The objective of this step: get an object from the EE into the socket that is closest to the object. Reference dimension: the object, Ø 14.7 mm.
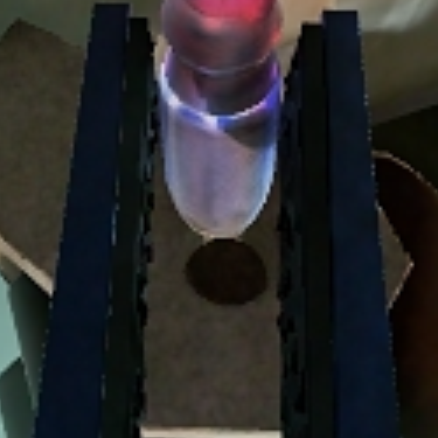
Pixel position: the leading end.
[218, 198]
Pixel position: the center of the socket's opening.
[230, 255]
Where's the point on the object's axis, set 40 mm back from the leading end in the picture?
[221, 63]
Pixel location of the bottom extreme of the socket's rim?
[229, 306]
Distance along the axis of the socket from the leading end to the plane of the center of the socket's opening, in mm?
Can't tell exactly when looking along the axis: probably 16 to 34 mm. A look from the side would settle it.
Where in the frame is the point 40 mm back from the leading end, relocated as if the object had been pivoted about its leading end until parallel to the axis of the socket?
[228, 109]
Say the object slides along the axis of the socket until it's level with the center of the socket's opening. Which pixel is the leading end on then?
[215, 227]
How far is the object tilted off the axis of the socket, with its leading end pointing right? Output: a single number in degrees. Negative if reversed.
1
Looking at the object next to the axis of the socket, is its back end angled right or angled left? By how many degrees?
left, 1°
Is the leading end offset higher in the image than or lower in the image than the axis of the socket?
higher
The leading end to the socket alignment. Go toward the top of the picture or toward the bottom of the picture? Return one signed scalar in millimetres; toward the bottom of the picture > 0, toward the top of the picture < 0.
4.4
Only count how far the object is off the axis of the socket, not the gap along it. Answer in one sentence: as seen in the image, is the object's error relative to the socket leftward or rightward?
Its error is leftward.
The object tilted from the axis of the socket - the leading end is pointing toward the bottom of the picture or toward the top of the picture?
down
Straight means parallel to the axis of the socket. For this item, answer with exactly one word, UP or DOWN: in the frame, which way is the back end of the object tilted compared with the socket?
UP
